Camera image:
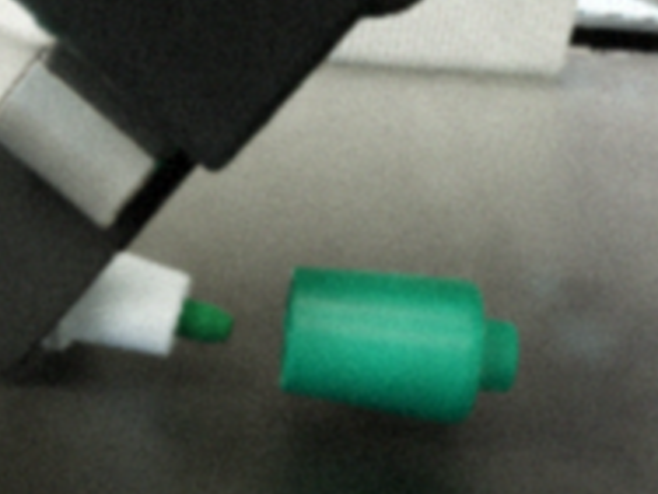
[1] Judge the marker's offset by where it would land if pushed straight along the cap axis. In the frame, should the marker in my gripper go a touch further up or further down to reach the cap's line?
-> up
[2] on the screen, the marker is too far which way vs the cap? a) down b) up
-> a
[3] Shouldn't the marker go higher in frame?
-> Yes
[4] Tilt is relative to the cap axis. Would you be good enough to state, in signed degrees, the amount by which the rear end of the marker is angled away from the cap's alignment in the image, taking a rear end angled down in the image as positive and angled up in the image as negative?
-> -9°
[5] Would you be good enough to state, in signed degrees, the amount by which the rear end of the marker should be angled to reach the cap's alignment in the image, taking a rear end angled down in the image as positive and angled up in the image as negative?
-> +9°
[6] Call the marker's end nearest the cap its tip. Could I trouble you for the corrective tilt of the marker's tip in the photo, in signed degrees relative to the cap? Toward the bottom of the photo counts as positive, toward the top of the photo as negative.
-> -9°
